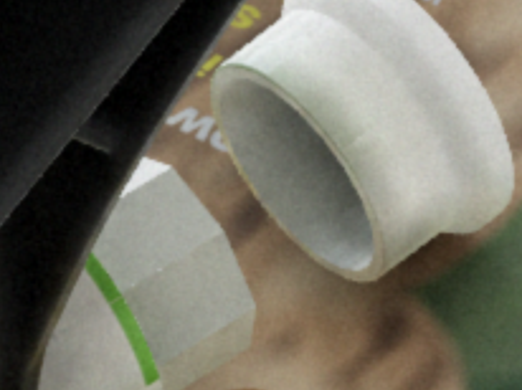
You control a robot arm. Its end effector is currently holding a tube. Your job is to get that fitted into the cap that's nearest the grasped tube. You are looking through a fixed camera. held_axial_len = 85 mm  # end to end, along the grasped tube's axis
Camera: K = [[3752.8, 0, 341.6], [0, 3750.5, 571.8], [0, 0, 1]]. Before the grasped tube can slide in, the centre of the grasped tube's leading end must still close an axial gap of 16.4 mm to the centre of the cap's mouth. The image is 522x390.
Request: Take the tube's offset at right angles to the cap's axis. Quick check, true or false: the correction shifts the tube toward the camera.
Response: False
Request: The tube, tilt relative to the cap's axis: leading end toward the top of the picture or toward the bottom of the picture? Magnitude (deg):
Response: down, 5°
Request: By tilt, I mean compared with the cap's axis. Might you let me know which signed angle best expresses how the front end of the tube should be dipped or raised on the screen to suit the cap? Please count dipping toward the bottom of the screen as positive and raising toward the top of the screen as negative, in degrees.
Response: -5°
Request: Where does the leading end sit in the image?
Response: (192, 250)
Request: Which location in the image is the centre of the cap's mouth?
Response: (295, 174)
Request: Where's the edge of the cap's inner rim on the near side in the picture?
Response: (330, 148)
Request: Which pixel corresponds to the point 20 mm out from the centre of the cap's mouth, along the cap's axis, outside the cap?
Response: (157, 279)
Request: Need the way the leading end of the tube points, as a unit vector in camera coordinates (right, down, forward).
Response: [0.79, -0.52, 0.32]
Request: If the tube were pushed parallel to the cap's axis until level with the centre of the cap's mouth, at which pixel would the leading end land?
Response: (306, 163)
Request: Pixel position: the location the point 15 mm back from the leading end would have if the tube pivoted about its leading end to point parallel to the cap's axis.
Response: (84, 331)
